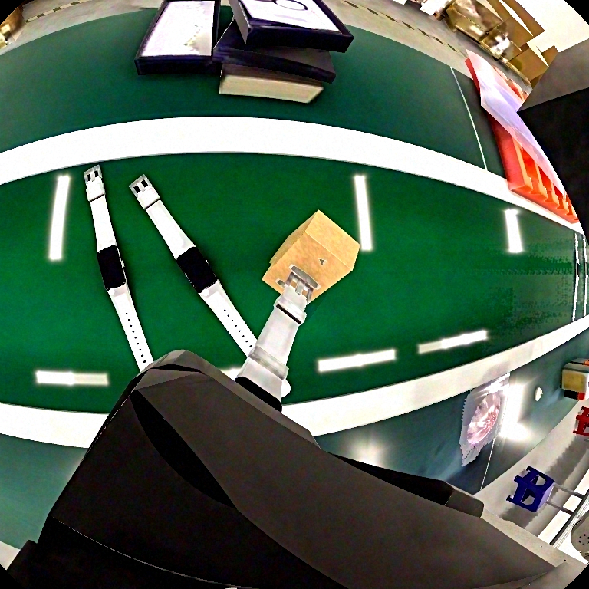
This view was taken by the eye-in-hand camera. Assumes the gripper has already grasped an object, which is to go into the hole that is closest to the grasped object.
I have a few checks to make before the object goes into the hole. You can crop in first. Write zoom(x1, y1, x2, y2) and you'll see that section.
zoom(230, 240, 360, 370)
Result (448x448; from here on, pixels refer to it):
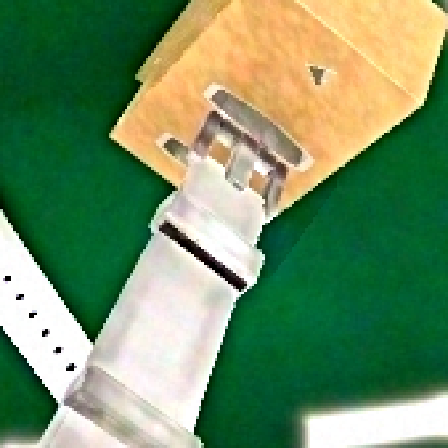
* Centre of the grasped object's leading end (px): (250, 140)
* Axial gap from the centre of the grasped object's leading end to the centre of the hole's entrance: 5.3 mm
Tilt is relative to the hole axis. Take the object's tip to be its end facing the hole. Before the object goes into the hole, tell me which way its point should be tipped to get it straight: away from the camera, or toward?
Toward
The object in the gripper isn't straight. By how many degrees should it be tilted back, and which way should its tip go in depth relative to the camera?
14.0°, tip toward the camera
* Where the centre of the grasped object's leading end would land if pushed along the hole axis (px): (258, 124)
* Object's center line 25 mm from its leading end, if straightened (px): (206, 226)
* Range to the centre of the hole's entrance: 19.9 cm
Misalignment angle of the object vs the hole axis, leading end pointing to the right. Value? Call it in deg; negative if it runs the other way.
-1.1
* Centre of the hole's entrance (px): (260, 127)
